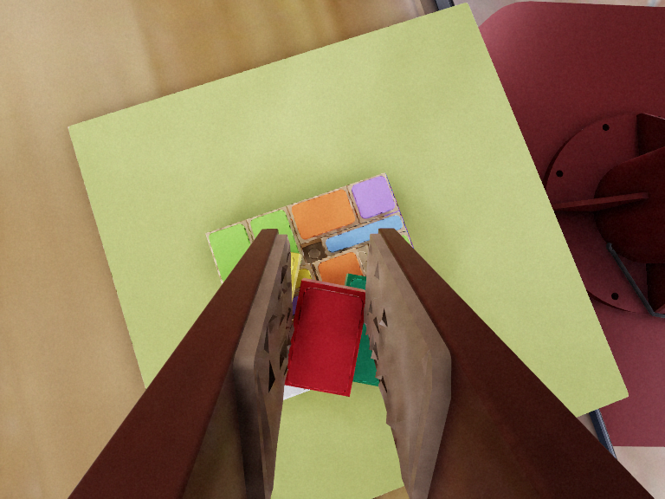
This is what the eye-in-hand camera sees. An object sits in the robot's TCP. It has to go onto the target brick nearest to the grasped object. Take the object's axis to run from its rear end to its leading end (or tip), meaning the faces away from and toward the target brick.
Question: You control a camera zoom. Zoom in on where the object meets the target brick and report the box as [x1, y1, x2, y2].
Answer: [200, 190, 450, 440]
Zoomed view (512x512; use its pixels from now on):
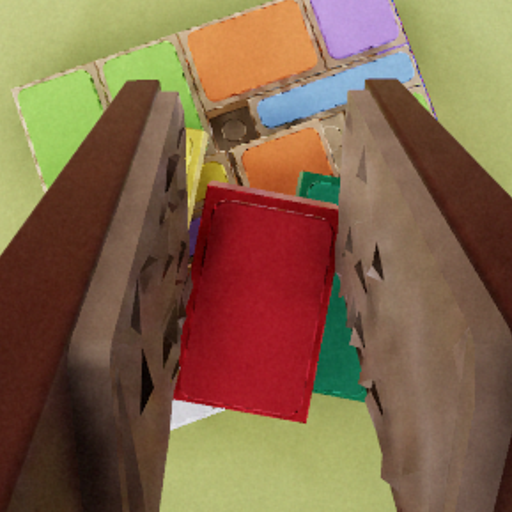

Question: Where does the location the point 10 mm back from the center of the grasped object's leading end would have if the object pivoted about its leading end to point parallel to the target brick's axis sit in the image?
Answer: [255, 300]

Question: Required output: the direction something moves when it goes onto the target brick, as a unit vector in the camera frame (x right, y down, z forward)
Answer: [-0.03, 0.09, 1.00]

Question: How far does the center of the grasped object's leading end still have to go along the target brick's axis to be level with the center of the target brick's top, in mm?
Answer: Hard to tell when looking along the axis: probably 6 to 17 mm. A look from the side would help.

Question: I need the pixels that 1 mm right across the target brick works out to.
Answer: 6.8

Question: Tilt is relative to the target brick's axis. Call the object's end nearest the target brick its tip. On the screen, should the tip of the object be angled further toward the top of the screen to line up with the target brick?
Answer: No

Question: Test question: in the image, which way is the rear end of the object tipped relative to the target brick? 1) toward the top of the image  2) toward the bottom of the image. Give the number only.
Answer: 2

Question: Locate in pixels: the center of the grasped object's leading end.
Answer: [255, 285]

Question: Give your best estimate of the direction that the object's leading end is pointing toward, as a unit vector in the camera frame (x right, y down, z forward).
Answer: [-0.04, 0.03, 1.00]

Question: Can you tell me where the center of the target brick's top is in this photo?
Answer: [337, 287]

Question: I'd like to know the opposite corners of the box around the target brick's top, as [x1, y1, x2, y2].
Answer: [271, 178, 400, 399]

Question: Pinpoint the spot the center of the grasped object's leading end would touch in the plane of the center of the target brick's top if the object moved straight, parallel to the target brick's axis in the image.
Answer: [255, 270]

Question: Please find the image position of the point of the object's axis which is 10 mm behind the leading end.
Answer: [256, 305]

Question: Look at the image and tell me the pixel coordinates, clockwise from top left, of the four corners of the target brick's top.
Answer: [309, 178], [400, 196], [365, 399], [271, 381]

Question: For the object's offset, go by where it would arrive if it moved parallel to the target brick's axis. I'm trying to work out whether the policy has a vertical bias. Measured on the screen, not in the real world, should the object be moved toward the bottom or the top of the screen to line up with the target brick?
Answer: Bottom

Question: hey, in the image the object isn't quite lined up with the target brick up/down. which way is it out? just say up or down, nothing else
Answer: up

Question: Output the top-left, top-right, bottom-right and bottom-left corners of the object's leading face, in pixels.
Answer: [212, 180], [334, 203], [299, 391], [174, 368]

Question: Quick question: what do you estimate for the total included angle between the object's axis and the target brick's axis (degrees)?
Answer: 3 degrees
